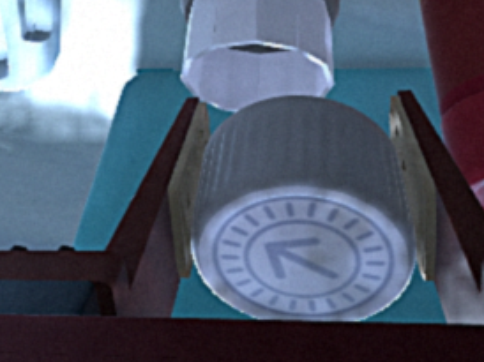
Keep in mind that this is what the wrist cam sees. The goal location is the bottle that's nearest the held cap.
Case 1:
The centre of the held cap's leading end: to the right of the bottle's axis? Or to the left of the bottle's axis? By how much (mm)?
right, 11.1 mm
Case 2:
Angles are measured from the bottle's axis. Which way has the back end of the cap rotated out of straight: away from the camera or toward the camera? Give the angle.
Toward the camera, 24.9°
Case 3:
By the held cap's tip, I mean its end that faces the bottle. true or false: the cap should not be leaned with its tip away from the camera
true
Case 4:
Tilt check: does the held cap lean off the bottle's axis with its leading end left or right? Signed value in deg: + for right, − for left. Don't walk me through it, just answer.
0.7
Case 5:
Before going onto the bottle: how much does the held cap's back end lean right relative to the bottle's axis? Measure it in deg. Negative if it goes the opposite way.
-0.7
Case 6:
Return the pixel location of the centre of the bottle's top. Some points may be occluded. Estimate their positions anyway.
[256, 82]
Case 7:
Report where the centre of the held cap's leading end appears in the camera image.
[299, 172]
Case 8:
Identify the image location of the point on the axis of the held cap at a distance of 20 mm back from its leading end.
[300, 245]
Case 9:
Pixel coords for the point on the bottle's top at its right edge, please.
[332, 84]
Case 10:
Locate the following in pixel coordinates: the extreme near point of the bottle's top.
[254, 41]
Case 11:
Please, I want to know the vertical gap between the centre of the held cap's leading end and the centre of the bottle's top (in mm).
23.7 mm
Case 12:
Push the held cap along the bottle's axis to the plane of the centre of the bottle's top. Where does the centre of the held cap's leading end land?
[298, 83]
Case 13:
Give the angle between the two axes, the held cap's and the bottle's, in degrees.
24.9°
